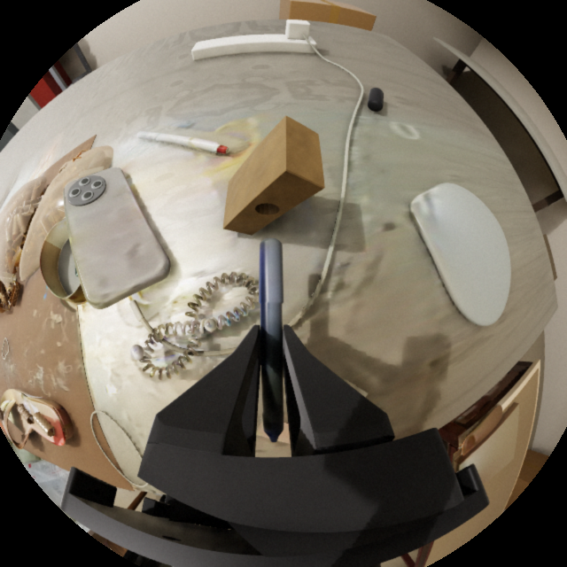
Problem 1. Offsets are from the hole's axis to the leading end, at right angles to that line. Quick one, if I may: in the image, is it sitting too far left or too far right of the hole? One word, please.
right
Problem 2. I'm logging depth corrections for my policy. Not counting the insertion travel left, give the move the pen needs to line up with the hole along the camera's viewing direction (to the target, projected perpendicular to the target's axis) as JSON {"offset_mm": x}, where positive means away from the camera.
{"offset_mm": 6.2}
